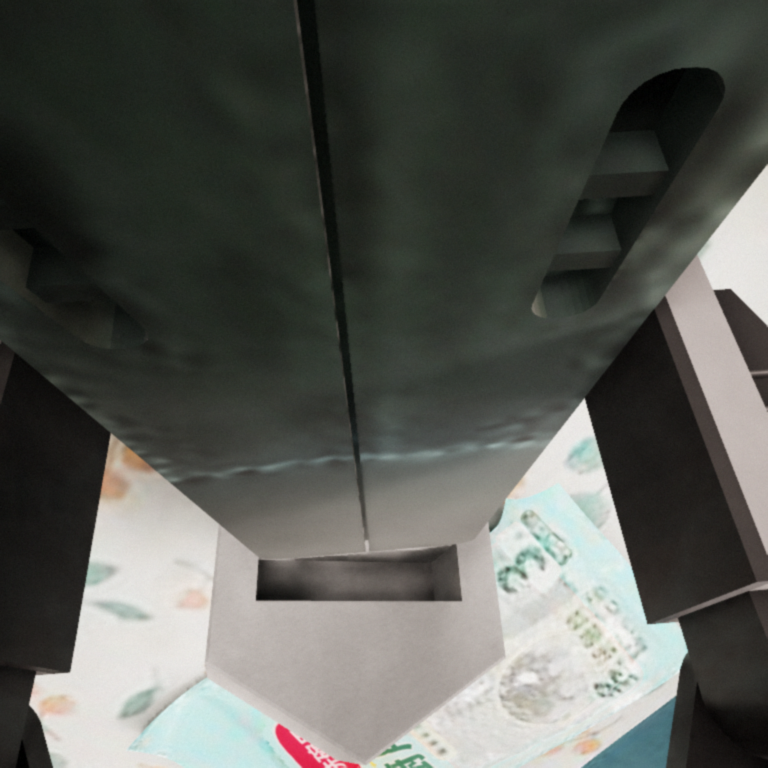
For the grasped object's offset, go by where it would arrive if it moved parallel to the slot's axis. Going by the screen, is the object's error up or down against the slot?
The error is up on the screen.
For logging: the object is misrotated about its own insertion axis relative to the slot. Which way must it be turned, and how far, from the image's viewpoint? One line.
clockwise 3 degrees
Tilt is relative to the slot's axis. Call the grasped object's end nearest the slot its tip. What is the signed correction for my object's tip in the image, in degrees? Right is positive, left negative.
-13°
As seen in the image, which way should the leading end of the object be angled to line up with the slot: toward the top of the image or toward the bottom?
bottom
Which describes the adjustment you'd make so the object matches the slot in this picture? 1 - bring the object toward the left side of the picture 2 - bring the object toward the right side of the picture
2
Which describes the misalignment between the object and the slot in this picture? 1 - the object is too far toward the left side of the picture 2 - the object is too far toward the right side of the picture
1
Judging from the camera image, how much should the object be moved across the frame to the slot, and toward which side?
2.7 mm toward the right
